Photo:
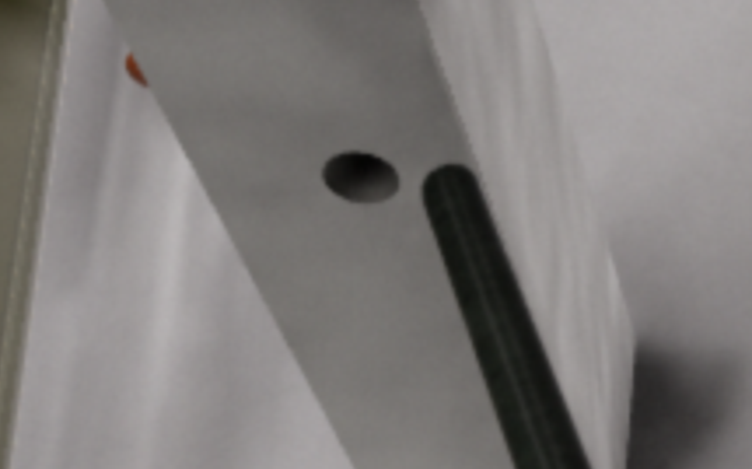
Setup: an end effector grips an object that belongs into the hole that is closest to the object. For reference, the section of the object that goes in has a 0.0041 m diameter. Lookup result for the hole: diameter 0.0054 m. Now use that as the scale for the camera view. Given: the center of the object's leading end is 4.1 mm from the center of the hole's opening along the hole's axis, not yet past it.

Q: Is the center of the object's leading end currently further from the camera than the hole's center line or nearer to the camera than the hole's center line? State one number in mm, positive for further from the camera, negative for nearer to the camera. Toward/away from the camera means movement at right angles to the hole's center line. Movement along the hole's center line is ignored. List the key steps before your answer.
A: Leading end at [445, 177], hole at [361, 178]
Gap along the axis ≈ 4.1 mm
Pushed straight in, it lands at [453, 131]
Its miss has a component of 63.4 px nearer to the camera
Scale that way ≈ 9.69 px/mm
Offset = 63.4 / 9.69 = 6.5 mm
=> -6.5
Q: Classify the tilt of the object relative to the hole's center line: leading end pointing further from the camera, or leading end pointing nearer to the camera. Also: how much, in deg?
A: Further, 8°
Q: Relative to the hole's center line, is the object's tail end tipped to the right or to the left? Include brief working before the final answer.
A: Leading end at [445, 177]
10 mm back along its center line: [486, 287]
If it were straight, that would be at [425, 299]
The difference has a component of 57.3 px to the right
At about 16.29 px/mm, that's 57.3 / 16.29 = 3.5 mm
Its tail end leans asin(3.5 / 10) = 20° that way, so its leading end points to the left
=> Right
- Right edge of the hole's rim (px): [399, 185]
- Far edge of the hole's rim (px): [357, 202]
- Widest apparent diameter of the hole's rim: 78 px
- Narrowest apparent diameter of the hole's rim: 50 px
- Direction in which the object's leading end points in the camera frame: [-0.30, -0.67, 0.68]
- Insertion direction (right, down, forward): [0.08, -0.75, 0.66]
